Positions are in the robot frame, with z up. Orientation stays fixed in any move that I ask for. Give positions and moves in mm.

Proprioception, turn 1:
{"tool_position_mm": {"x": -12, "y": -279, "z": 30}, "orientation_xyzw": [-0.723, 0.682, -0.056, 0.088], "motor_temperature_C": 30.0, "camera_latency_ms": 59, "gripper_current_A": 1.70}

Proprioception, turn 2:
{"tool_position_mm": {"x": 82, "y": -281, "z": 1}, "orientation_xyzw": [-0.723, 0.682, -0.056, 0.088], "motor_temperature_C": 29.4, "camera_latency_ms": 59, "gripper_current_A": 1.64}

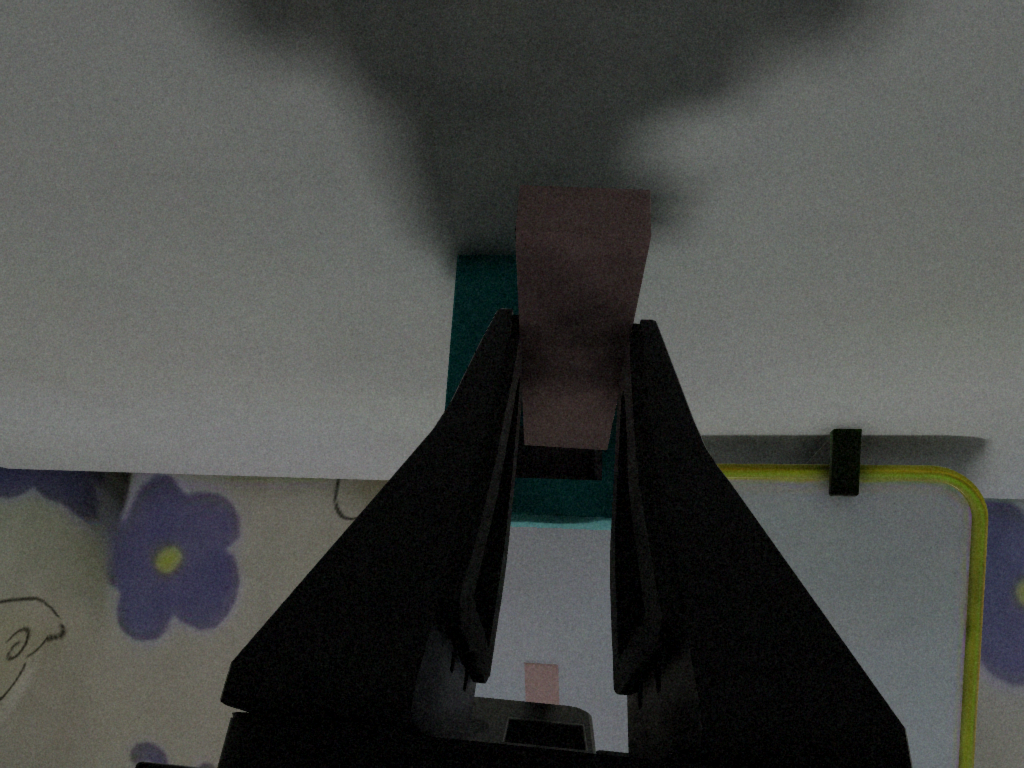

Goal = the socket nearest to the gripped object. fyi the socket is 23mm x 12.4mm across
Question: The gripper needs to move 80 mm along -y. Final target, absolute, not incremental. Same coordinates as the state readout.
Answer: {"x": 82, "y": -361, "z": 1}
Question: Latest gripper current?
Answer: 1.64 A
